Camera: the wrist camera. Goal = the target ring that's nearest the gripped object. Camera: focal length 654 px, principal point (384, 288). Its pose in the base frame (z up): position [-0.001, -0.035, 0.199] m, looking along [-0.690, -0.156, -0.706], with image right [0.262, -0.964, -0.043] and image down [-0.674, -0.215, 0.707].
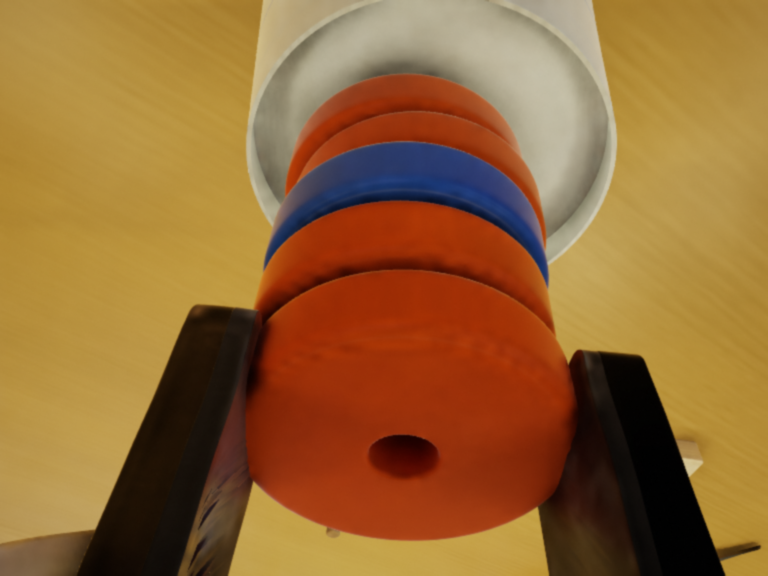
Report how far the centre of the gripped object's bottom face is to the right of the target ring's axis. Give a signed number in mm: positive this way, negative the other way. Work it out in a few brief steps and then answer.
Leading end at (405, 386), target ring at (400, 368)
Gap along the axis ≈ 2.8 mm
Pushed straight on, it lands at (405, 367)
Its miss has a component of 5.1 px to the right
Scale that way ≈ 8.27 px/mm
Offset = 5.1 / 8.27 = 0.6 mm
Answer: 0.6

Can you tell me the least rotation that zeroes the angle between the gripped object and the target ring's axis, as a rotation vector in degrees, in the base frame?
[1, -4, 0]

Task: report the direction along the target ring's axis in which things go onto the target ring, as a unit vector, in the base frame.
[0.00, 0.00, -1.00]

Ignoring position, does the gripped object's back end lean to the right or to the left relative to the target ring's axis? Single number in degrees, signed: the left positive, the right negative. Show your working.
Leading end at (405, 386)
10 mm back along its center line: (403, 458)
If it were straight, that would be at (403, 462)
The difference has a component of 0.2 px to the left
At about 9.39 px/mm, that's 0.2 / 9.39 = 0.0 mm
Its back end leans asin(0.0 / 10) = 0° that way
Answer: 0

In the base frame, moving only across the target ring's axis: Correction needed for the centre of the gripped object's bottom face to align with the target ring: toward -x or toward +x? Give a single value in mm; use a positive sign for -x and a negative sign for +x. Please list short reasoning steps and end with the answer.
Move to the right ≈ -0.6 mm, along [0.27, -0.96, 0.00]
Move away from the viewer ≈ 0.2 mm, along [-0.96, -0.27, 0.00]
x: -0.6 × 0.27 + 0.2 × -0.96 = -0.4 mm
Answer: 0.4

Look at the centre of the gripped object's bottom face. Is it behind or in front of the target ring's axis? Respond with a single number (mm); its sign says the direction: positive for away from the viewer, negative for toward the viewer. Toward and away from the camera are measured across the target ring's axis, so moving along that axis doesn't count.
-0.2

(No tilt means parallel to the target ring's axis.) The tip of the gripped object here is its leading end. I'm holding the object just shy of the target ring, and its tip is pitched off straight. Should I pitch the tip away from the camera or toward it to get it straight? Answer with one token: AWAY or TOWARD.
TOWARD
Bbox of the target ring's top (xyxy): [247, 255, 557, 449]
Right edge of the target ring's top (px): (555, 373)
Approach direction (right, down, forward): [0.04, -0.71, 0.71]
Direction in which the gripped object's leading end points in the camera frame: [0.05, -0.65, 0.76]
